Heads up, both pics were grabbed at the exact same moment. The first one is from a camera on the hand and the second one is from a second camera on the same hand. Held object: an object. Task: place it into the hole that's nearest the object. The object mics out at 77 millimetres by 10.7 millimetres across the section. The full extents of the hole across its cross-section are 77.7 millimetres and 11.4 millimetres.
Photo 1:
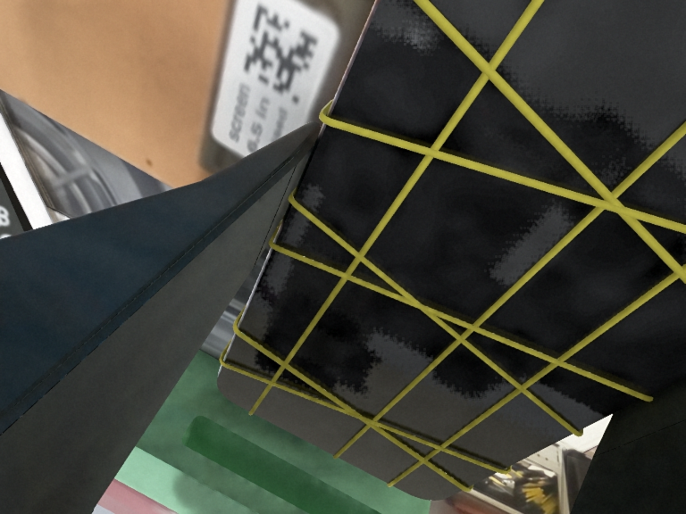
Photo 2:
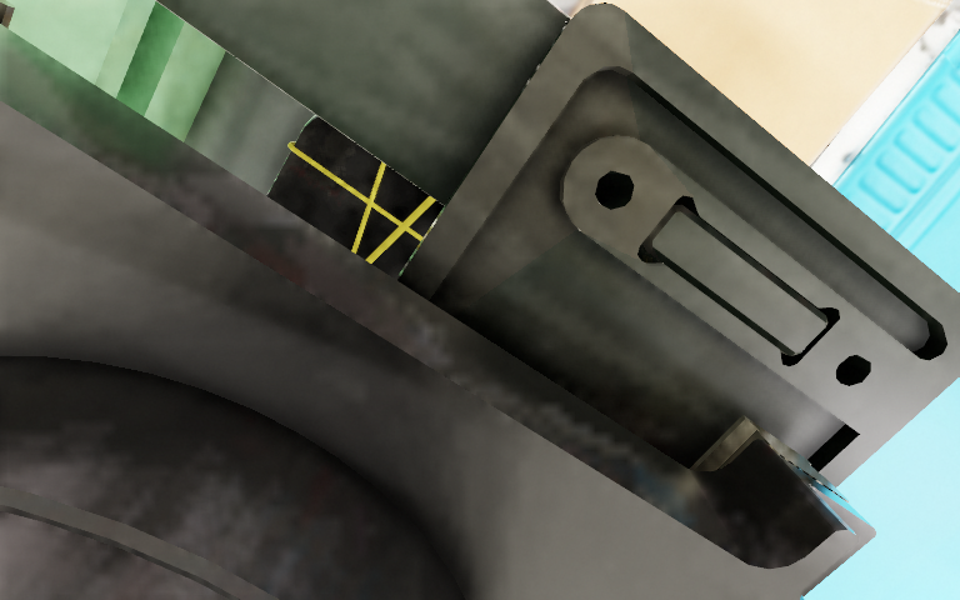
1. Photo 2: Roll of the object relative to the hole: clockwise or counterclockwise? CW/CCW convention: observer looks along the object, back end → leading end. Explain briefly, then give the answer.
Across its leading end, its midline runs from (197, 320) to (307, 115)
Matched to the hole, that would run from (195, 321) to (308, 115)
So it's rolled about 2° counterclockwise
Answer: Counterclockwise

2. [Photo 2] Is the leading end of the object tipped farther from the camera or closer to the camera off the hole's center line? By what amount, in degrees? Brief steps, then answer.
Leading end at (248, 225)
10 mm back along its center line: (284, 247)
If it were straight, that would be at (284, 246)
The difference has a component of 0.2 px farther from the camera
At about 0.83 px/mm, that's 0.2 / 0.83 = 0.2 mm
Its back end leans asin(0.2 / 10) = 1° that way, so its leading end points closer to the camera
Answer: 1° closer

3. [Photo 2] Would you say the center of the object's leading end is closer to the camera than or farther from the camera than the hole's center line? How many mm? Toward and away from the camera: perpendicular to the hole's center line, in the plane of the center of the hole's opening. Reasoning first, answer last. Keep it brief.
Photo 2: leading end at (248, 225), hole at (114, 145)
Photo 1: leading end at (325, 439), hole at (286, 480)
Let g be the gap along the axis, d the offset away from photo 2's camera, and s the offset downward in photo 2
s ≈ -0.1 mm
In photo 2 it looks 30.2 mm out along the axis: 0.88 g + 0.48 d = 30.2
In photo 1 it looks 15.7 mm out along the axis: 0.37 g + 0.93 d = 15.7
Solving: g = 32.1 mm, d = 4.1 mm
Answer: 4.1 mm farther
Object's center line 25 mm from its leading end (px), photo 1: (360, 404)
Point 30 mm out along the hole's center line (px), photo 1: (314, 450)
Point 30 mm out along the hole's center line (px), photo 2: (235, 217)
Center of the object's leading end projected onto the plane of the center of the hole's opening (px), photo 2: (123, 150)
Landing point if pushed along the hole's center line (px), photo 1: (294, 472)

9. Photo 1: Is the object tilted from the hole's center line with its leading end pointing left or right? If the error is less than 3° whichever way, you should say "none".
none
